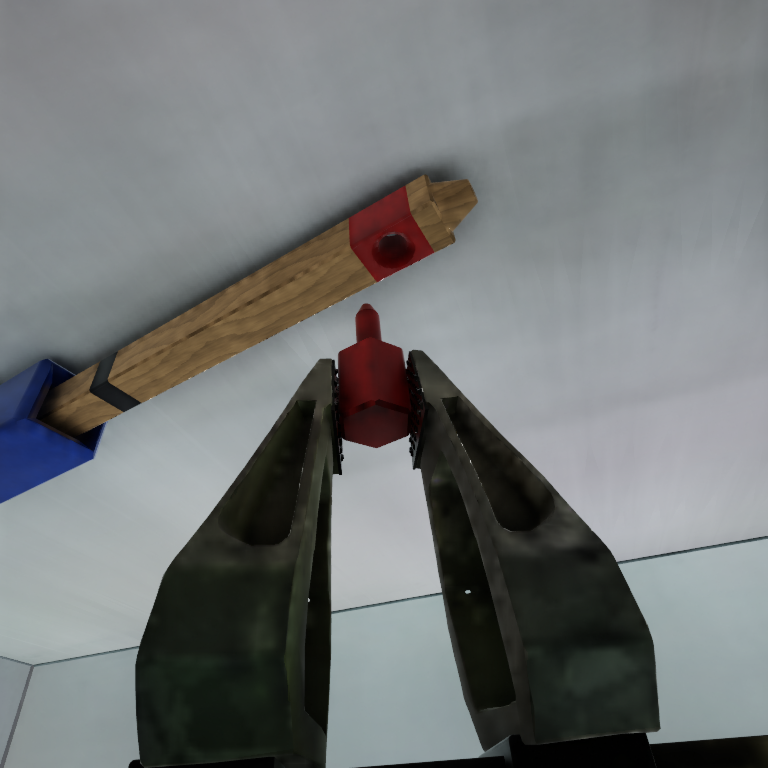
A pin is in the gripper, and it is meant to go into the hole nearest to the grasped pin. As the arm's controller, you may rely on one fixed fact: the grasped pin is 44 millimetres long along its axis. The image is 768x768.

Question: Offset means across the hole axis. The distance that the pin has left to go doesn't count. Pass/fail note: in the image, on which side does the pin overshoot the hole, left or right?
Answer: Left
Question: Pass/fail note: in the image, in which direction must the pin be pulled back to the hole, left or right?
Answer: Right
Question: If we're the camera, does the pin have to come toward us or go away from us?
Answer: toward us
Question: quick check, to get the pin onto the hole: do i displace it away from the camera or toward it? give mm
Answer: toward the camera, 10.1 mm
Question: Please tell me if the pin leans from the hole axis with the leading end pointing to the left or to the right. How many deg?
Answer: 0°
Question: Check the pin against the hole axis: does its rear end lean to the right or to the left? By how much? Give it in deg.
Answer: 0°
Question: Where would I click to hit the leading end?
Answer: [366, 307]
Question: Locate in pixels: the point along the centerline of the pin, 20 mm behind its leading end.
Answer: [370, 355]
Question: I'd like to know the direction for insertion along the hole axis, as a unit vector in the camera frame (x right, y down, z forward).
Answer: [-0.07, -0.76, 0.65]
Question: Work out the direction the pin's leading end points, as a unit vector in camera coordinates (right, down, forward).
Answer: [-0.07, -0.75, 0.66]
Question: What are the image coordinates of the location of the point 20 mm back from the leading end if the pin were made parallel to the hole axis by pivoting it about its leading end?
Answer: [369, 356]
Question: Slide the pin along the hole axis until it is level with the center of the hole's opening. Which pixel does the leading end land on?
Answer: [364, 281]
